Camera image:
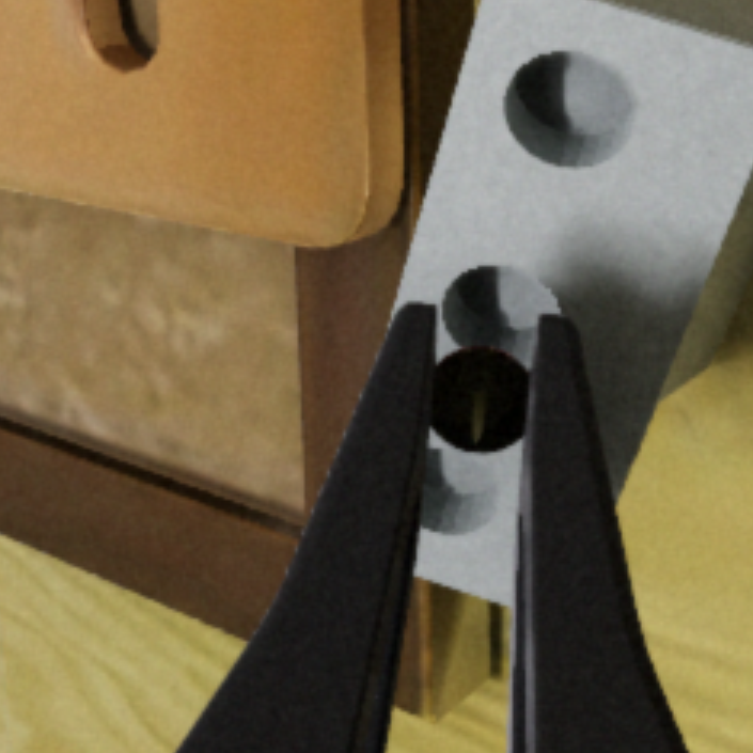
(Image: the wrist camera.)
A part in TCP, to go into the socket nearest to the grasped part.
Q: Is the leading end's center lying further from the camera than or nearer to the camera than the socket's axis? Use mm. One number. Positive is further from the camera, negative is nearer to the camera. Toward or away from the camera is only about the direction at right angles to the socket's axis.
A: 0.3

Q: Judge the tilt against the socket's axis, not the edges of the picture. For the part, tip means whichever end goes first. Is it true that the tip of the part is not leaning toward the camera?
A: Yes

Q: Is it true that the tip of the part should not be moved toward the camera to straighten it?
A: No
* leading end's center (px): (480, 389)
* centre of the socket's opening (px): (501, 316)
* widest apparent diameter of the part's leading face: 105 px
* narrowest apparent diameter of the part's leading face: 97 px
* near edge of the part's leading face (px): (493, 342)
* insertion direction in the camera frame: [0.20, -0.45, 0.87]
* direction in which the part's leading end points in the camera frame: [0.06, -0.23, 0.97]

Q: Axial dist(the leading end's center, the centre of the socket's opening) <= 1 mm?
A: no
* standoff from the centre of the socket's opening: 11.5 mm
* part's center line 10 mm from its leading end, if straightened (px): (461, 459)
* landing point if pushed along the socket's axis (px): (500, 319)
